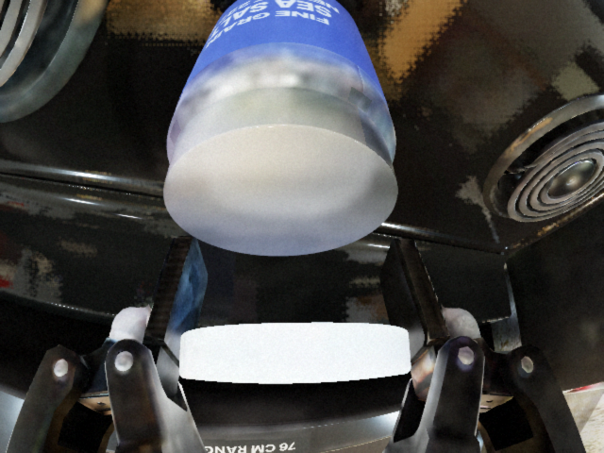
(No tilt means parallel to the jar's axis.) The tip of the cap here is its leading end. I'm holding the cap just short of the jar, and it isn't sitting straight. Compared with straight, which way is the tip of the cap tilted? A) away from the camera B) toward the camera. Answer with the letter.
A
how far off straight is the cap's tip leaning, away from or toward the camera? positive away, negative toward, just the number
+4°
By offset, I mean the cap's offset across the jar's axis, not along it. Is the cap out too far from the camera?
Yes
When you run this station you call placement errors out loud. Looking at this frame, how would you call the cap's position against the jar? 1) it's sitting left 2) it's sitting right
2
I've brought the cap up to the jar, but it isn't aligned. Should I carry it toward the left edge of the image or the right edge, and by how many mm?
The left edge, 2.9 mm
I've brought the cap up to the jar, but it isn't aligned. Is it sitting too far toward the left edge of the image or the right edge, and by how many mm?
The right edge, 2.9 mm
